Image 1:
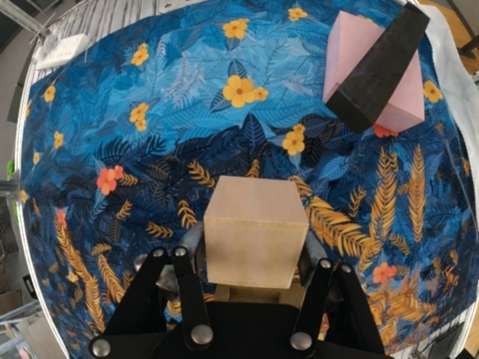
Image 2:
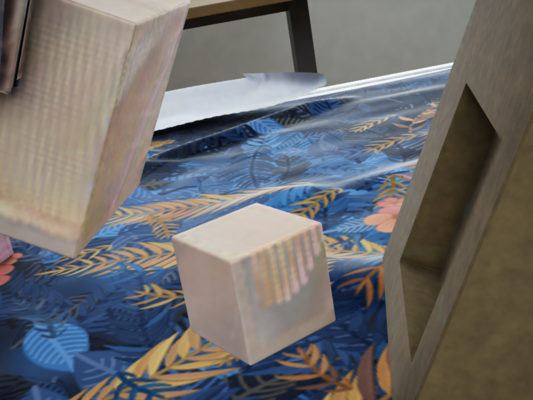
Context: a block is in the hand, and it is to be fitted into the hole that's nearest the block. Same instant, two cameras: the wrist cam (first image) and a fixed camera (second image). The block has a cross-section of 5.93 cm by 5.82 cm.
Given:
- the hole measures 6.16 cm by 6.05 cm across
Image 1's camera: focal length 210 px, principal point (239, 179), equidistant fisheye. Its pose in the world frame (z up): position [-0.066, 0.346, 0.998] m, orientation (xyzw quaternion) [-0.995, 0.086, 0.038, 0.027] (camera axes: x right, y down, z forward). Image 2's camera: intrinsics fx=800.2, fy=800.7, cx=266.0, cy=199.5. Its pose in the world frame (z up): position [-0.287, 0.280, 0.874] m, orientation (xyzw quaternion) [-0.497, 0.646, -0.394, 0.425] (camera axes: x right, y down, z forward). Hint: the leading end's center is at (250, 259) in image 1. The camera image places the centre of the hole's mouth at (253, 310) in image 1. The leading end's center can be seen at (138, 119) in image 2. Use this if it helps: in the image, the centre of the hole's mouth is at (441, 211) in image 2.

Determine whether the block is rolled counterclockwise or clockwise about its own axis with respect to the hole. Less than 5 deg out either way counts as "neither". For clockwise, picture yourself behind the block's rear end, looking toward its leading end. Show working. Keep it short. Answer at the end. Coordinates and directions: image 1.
Across its leading end, its midline runs from (214, 255) to (286, 261)
Matched to the hole, that would run from (214, 254) to (286, 261)
So it's rolled about 1° counterclockwise
=> neither

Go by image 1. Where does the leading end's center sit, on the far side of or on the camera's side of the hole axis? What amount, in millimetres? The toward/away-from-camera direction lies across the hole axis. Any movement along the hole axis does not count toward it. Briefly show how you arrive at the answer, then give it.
Image 1: leading end at (250, 259), hole at (253, 310)
Image 2: leading end at (138, 119), hole at (441, 211)
Let g be the gap along the axis, d the offset away from image 1's camera, and s the offset to the right in image 1
s ≈ -9.9 mm
In image 1 it looks 41.6 mm out along the axis: 0.54 g + 0.84 d + 0.03 s = 41.6
In image 2 it looks 80.2 mm out along the axis: 0.98 g + 0.07 d + 0.19 s = 80.2
Solving: g = 84.1 mm, d = -4.2 mm
=> Camera's side, 4.2 mm

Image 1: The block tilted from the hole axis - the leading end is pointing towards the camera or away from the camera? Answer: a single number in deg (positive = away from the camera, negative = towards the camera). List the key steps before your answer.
Leading end at (250, 259)
50 mm back along its center line: (256, 208)
If it were straight, that would be at (255, 206)
The difference has a component of 1.5 px towards the camera
At about 0.71 px/mm, that's 1.5 / 0.71 = 2.1 mm
Its rear end leans asin(2.1 / 50) = 2° that way, so its leading end points away from the camera
=> 2

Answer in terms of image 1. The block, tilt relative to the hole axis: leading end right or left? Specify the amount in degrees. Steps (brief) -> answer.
Leading end at (250, 259)
50 mm back along its center line: (256, 208)
If it were straight, that would be at (255, 206)
The difference has a component of 0.7 px right
At about 1.45 px/mm, that's 0.7 / 1.45 = 0.5 mm
Its rear end leans asin(0.5 / 50) = 1° that way, so its leading end points left
=> Left, 1 deg
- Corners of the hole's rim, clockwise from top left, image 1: (229, 287), (280, 291), (282, 335), (221, 330)
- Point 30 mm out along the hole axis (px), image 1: (256, 295)
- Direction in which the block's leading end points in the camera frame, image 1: [-0.05, 0.91, 0.41]
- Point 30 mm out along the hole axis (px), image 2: (335, 179)
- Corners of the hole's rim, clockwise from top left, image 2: (466, 82), (501, 139), (411, 363), (399, 260)
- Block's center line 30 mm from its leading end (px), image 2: (28, 81)
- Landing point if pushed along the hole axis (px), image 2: (449, 212)
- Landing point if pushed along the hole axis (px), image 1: (244, 312)

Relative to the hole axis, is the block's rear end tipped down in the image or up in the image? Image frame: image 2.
Up

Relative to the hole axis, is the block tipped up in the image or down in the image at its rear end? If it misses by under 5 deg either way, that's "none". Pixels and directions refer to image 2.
none
